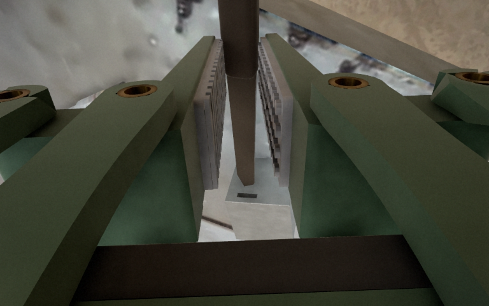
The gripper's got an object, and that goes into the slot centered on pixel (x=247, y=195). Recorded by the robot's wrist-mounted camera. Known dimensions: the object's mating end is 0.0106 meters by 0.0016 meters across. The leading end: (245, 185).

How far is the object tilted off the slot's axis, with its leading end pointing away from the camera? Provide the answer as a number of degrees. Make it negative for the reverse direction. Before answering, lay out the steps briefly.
Leading end at (245, 185)
50 mm back along its center line: (243, 122)
If it were straight, that would be at (230, 118)
The difference has a component of 5.5 px towards the camera
At about 1.19 px/mm, that's 5.5 / 1.19 = 4.6 mm
Its back end leans asin(4.6 / 50) = 5° that way, so its leading end points away from the camera
So: 5

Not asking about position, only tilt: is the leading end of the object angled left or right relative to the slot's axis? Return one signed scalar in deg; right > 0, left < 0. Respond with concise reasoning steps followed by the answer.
Leading end at (245, 185)
50 mm back along its center line: (243, 122)
If it were straight, that would be at (230, 118)
The difference has a component of 11.3 px right
At about 2.05 px/mm, that's 11.3 / 2.05 = 5.5 mm
Its back end leans asin(5.5 / 50) = 6° that way, so its leading end points left
So: -6

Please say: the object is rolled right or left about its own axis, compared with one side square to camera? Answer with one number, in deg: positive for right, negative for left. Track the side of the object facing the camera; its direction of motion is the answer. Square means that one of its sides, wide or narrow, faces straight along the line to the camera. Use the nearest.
-19

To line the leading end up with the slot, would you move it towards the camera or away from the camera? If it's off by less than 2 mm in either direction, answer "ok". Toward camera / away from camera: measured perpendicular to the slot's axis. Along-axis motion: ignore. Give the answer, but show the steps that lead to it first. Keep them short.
Leading end at (245, 185), slot at (247, 195)
Gap along the axis ≈ 2.7 mm
Pushed straight in, it lands at (246, 188)
Its miss has a component of 6.8 px away from the camera
Scale that way ≈ 1.26 px/mm
Offset = 6.8 / 1.26 = 5.4 mm
So: Towards

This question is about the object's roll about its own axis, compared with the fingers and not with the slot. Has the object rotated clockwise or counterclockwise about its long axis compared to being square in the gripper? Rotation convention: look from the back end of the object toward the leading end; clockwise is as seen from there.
Clockwise

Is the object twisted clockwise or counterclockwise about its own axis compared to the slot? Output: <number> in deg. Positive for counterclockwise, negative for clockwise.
-6
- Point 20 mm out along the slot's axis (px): (241, 172)
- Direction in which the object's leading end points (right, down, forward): [0.03, 0.69, 0.72]
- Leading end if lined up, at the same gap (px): (246, 192)
